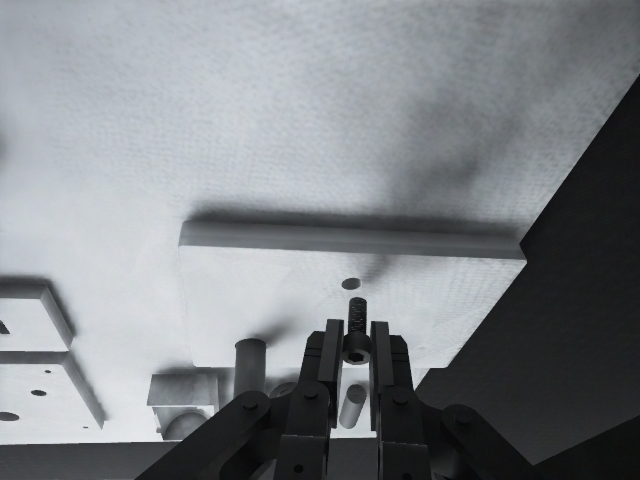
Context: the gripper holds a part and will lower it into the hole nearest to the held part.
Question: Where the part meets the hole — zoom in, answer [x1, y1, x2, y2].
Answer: [300, 240, 430, 370]
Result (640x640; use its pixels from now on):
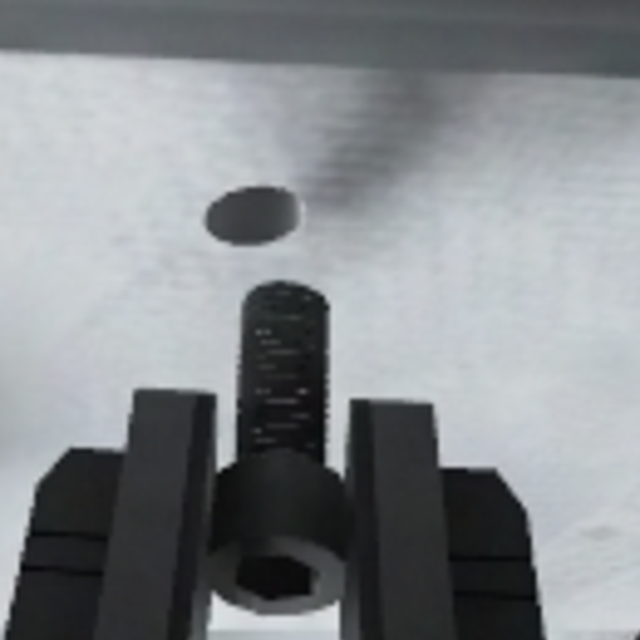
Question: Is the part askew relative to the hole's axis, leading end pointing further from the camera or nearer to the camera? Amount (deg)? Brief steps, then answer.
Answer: If it were straight, the part would be seen about 57° from end-on
It's seen about 52° from end-on
Its tail end leans 57 - 52 = 5° nearer to the camera, so its leading end points further from the camera
Answer: 5° further
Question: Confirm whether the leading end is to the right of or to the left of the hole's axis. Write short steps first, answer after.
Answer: Leading end at x=285, y=304, hole at x=254, y=217
Gap along the axis ≈ 8.2 mm
Pushed straight in, it lands at x=274, y=230
Its miss has a component of 17.8 px to the right
Scale that way ≈ 10.9 px/mm
Offset = 17.8 / 10.9 = 1.6 mm
Answer: right
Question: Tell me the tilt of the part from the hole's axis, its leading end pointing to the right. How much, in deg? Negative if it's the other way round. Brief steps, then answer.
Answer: Leading end at x=285, y=304
20 mm back along its center line: x=279, y=495
If it were straight, that would be at x=313, y=504
The difference has a component of 32.6 px to the left
At about 11.96 px/mm, that's 32.6 / 11.96 = 2.7 mm
Its tail end leans asin(2.7 / 20) = 8° that way, so its leading end points to the right
Answer: 8
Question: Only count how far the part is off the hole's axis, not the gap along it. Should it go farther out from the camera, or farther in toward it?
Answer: Farther in toward the camera, 2.5 mm.
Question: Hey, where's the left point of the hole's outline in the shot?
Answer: x=205, y=223
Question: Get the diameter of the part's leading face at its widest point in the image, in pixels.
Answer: 89
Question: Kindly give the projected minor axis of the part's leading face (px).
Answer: 54
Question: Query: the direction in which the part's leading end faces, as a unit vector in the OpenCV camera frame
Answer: [0.08, -0.70, 0.71]
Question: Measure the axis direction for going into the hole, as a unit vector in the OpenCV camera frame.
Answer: [-0.06, -0.75, 0.66]
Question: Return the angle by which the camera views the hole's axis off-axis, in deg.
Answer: 55
